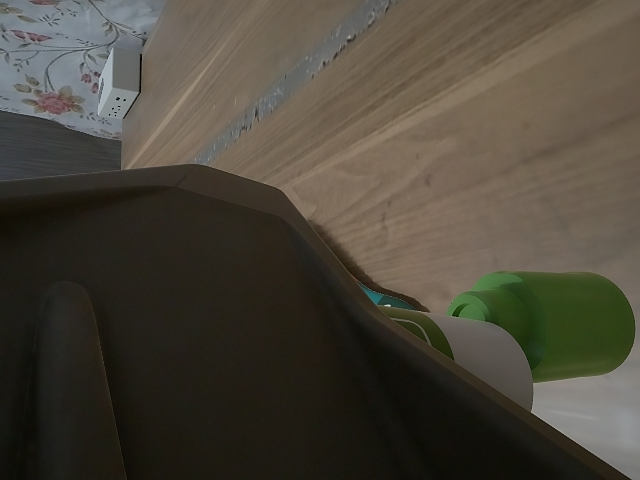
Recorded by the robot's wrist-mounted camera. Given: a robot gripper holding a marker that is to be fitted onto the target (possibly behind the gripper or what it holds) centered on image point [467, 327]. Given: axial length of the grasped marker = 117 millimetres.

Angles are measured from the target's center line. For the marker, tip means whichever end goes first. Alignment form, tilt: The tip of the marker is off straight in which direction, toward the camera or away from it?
The tip is off straight by 4° away from the camera.
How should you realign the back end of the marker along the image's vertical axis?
Tilt it down
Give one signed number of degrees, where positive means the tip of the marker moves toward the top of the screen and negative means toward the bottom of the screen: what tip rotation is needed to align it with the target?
6
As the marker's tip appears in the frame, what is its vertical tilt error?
Tip tilted down
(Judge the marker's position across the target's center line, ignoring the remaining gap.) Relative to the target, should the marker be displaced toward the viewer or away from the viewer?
Away from the viewer
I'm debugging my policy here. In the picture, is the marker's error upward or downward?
Downward
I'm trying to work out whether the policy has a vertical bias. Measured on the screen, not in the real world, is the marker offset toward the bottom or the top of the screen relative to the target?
Bottom
